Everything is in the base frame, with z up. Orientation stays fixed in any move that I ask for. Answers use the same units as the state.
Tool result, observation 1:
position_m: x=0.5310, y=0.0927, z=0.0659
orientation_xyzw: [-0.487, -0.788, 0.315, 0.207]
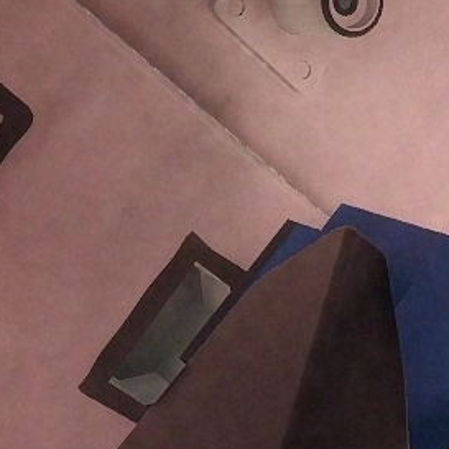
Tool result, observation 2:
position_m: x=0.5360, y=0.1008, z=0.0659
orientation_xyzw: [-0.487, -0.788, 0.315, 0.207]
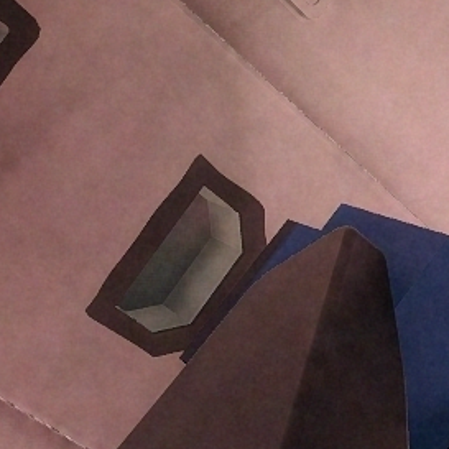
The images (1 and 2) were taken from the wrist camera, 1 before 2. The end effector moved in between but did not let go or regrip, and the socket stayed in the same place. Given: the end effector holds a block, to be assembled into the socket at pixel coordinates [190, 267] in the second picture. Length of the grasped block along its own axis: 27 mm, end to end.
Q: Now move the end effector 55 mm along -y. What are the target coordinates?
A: x=0.5360, y=0.0458, z=0.0659
